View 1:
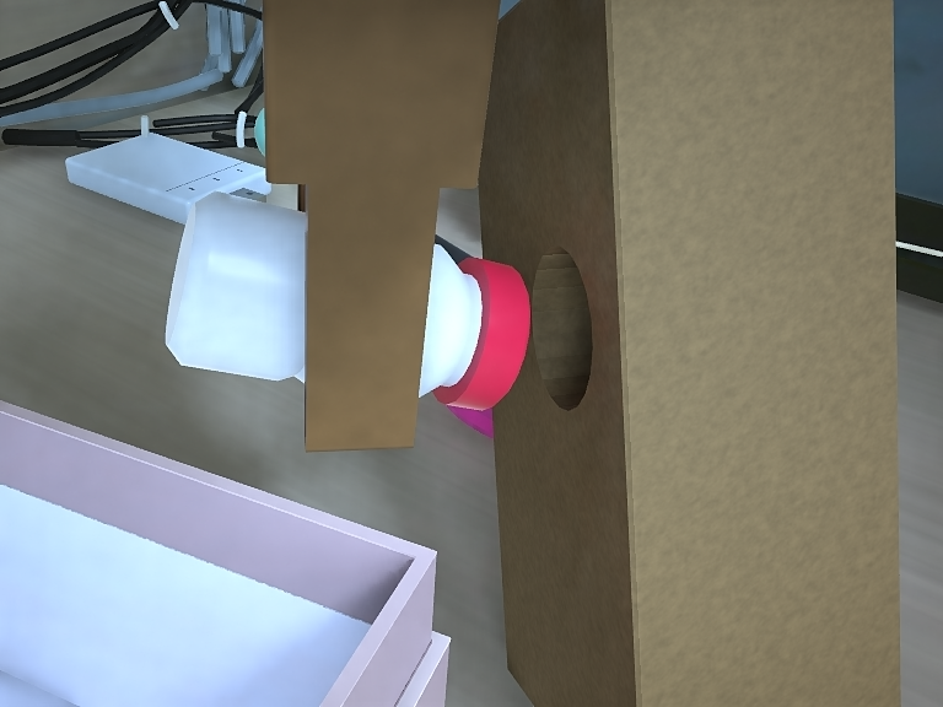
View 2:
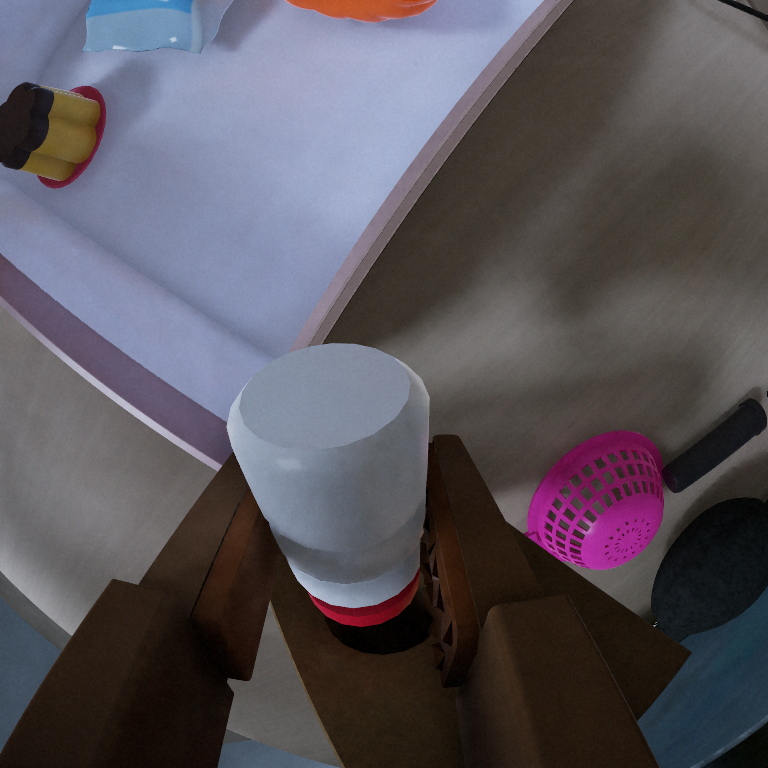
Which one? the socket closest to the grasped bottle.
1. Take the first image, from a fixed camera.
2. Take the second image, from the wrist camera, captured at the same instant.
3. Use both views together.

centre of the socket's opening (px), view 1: (559, 328)
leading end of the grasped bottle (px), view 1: (498, 338)
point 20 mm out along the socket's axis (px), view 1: (429, 340)
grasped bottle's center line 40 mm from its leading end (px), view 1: (213, 281)
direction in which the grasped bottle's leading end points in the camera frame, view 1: [0.90, 0.17, 0.40]
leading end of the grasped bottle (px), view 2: (363, 576)
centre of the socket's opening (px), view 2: (383, 605)
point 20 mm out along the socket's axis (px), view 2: (375, 535)
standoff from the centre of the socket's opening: 10.6 mm
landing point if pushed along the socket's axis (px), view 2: (368, 610)
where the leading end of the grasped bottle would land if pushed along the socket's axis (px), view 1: (567, 332)

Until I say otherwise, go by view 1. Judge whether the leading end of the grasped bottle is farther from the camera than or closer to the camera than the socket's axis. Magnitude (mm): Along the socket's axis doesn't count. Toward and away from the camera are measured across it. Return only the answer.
closer, 3.2 mm

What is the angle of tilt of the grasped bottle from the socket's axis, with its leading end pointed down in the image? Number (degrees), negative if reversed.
15

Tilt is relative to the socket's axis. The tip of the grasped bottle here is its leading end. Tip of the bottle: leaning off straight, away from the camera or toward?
Away

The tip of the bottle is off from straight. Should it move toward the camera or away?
toward

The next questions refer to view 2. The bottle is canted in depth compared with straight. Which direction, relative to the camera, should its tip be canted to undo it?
Toward the camera
